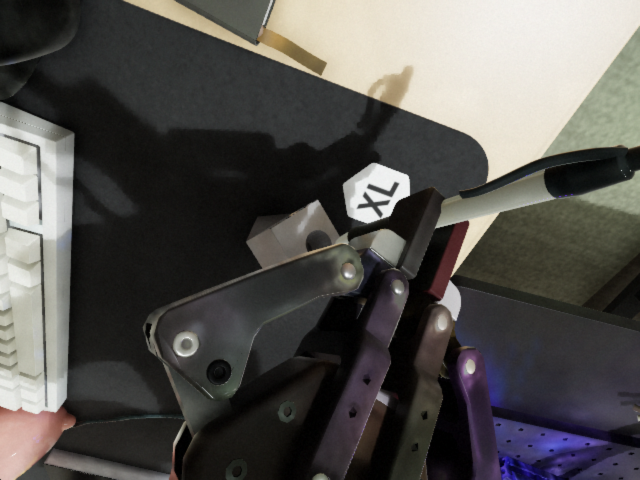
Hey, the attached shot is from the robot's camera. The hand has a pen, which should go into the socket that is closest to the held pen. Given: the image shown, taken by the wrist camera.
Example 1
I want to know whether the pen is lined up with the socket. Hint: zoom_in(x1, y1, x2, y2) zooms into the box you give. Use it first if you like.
zoom_in(290, 190, 390, 290)
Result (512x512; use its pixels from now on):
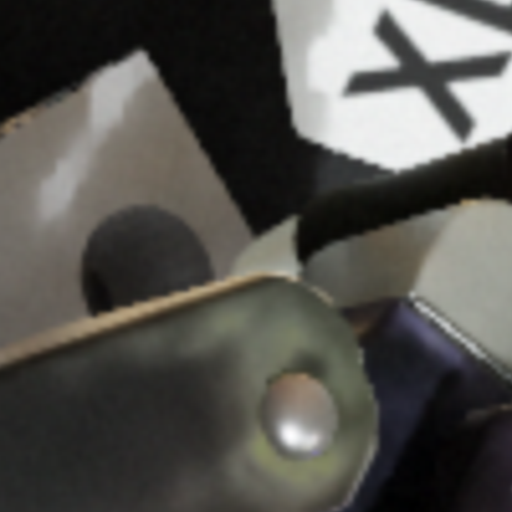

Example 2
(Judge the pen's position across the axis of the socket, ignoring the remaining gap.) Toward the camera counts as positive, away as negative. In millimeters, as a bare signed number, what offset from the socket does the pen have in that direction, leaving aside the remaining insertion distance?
-11.1

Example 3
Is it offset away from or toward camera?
Away

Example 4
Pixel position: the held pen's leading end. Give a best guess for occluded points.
(246, 271)

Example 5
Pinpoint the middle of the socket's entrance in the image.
(149, 281)

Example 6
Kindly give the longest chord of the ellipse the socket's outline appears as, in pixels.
156 px

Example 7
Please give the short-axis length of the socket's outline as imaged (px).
131 px

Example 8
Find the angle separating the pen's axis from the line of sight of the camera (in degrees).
34°

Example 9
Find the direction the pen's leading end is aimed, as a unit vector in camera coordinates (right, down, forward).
[-0.49, 0.16, 0.85]

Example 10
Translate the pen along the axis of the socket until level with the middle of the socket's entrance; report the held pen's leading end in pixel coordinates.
(236, 274)

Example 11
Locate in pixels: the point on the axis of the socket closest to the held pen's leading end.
(158, 277)

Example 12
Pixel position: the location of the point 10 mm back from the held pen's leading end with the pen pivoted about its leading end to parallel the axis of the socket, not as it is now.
(298, 254)
